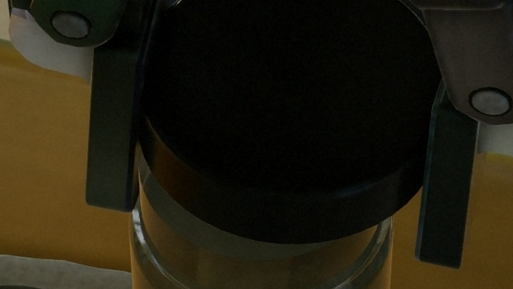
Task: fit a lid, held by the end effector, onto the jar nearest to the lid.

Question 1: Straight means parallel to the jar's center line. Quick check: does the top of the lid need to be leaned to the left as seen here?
Yes.
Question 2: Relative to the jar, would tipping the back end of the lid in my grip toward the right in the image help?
No
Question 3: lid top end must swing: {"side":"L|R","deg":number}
{"side":"L","deg":2}
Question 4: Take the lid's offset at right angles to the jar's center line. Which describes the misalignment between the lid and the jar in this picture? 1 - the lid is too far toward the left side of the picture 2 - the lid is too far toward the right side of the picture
2
